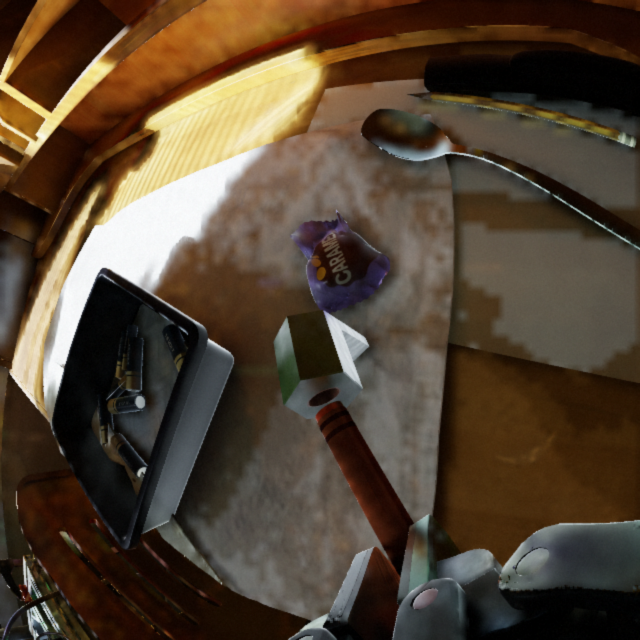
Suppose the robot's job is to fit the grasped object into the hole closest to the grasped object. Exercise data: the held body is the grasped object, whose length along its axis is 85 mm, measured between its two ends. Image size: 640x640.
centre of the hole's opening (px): (323, 397)
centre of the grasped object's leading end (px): (327, 409)
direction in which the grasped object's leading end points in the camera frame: [-0.40, -0.63, 0.67]
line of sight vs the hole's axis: 56.0°
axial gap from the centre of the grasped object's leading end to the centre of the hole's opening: 4 mm
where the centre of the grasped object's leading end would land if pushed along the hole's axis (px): (325, 399)
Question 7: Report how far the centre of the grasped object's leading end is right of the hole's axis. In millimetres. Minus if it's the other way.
0
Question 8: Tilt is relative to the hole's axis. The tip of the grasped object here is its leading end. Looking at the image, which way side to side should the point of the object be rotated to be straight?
Right
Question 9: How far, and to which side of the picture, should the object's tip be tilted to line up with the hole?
11.5° to the right
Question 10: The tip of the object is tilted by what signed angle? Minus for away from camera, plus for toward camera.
+3.4°
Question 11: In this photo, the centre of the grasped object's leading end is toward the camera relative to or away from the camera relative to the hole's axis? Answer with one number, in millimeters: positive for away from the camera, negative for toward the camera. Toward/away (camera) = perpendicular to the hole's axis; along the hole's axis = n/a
2
